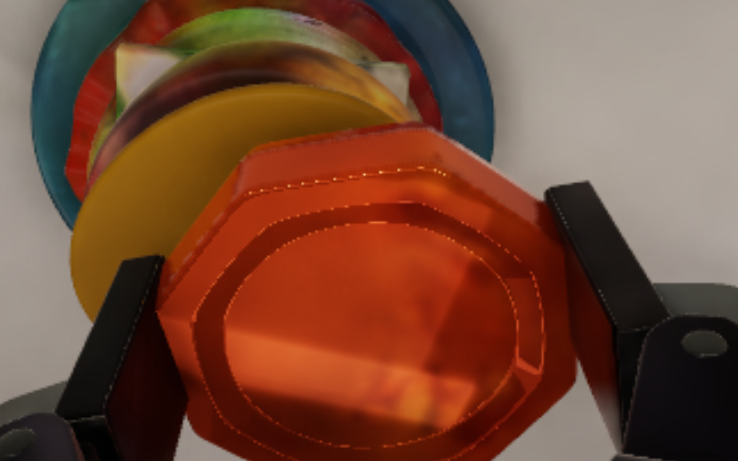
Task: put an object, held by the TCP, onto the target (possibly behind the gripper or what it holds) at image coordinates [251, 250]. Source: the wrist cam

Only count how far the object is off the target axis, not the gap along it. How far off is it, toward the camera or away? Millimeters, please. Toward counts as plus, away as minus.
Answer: +2.1 mm
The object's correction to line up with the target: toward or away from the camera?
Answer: Away
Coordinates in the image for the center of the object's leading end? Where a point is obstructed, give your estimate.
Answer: (368, 289)
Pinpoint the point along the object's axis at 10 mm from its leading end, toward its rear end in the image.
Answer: (370, 329)
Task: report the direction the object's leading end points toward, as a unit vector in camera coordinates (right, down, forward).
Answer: [-0.03, -0.48, 0.88]
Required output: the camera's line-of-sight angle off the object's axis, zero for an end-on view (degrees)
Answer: 38.0 deg
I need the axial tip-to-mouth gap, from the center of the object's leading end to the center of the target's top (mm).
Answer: 12.7 mm
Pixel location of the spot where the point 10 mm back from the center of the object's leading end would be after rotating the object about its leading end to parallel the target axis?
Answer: (370, 330)
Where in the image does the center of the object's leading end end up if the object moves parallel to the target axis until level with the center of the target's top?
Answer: (365, 245)
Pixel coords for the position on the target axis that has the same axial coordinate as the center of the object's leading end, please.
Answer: (244, 295)
